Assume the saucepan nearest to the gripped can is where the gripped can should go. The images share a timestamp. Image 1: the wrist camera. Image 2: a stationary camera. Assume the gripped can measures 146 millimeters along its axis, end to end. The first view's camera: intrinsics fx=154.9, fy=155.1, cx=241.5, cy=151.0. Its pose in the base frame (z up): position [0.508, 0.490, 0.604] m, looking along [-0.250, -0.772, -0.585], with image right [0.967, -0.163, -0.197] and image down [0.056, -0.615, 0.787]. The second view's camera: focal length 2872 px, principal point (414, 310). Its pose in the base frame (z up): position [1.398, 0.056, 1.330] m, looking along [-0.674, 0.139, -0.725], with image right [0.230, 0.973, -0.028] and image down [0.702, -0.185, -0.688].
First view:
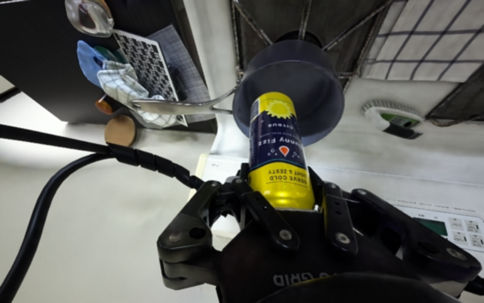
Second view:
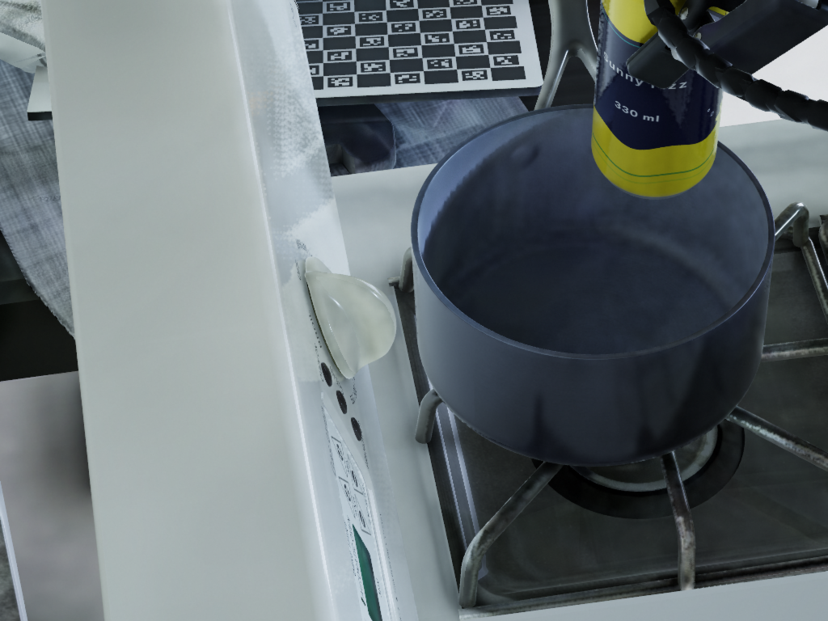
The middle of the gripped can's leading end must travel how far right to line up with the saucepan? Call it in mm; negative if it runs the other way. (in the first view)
+17.5
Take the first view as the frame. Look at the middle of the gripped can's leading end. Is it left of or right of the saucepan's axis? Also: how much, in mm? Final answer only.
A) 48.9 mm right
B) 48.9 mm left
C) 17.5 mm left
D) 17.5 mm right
C
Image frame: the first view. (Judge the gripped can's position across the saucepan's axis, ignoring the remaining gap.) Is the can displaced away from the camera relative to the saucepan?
No
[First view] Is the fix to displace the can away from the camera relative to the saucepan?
Yes
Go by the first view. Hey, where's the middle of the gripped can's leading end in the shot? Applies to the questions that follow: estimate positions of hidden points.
(271, 107)
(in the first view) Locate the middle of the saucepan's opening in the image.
(282, 116)
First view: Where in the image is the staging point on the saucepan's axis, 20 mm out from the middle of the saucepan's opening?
(282, 125)
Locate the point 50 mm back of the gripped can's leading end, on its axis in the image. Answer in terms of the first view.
(273, 134)
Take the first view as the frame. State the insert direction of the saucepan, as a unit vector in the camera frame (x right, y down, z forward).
[0.20, -0.79, 0.58]
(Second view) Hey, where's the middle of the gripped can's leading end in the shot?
(652, 158)
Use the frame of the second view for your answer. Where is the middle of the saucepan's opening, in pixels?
(592, 226)
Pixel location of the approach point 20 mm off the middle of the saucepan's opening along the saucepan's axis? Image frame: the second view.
(593, 194)
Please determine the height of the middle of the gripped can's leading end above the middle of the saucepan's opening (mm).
20.6 mm
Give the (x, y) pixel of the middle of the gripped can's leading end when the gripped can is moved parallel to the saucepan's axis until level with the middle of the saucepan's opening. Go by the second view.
(651, 190)
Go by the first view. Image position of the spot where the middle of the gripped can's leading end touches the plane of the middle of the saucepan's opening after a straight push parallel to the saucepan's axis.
(272, 98)
